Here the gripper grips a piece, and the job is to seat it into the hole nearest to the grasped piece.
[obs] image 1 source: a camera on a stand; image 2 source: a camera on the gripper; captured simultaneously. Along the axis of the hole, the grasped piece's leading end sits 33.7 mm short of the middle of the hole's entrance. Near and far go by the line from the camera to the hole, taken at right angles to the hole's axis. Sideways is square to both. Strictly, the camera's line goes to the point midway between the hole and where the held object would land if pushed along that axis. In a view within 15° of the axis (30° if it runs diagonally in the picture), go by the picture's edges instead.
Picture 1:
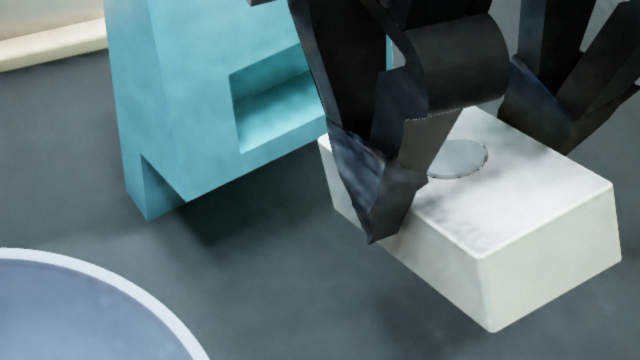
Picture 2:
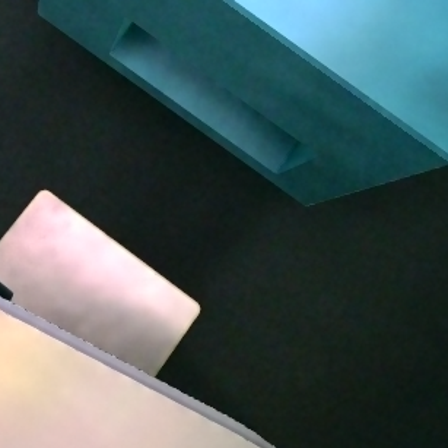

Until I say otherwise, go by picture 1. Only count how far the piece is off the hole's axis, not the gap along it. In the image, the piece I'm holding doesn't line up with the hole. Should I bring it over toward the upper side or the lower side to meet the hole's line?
lower
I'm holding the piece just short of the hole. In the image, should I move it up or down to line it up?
down
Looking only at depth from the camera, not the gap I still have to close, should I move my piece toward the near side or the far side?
Toward the near side.
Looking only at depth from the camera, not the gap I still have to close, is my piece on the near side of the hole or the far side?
It's on the far side.
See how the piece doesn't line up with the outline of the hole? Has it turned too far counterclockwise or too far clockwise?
counterclockwise
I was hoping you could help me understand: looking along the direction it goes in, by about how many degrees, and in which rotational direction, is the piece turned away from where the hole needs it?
2° counterclockwise
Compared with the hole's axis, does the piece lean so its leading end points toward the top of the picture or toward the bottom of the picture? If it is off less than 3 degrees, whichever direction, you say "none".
Down
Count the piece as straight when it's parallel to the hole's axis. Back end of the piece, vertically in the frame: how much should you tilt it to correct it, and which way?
4°, down
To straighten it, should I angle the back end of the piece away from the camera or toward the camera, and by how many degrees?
Away from the camera, 10 degrees
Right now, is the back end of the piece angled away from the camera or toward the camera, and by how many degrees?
Toward the camera, 10 degrees
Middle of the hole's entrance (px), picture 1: [299, 85]
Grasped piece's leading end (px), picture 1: [381, 144]
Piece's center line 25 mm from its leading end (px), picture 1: [437, 181]
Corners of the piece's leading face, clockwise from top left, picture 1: [314, 137], [431, 80], [444, 149], [331, 207]
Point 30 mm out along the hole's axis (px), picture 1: [364, 140]
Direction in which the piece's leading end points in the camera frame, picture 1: [-0.49, -0.38, 0.78]
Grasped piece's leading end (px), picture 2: [112, 257]
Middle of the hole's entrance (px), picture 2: [206, 101]
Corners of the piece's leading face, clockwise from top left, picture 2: [44, 184], [204, 306], [173, 323], [31, 214]
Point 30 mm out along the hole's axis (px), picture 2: [112, 232]
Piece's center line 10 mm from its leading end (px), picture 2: [80, 299]
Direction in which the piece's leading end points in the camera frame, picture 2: [0.61, -0.77, 0.21]
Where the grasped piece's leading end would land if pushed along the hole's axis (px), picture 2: [218, 110]
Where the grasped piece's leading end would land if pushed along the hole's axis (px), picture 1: [308, 81]
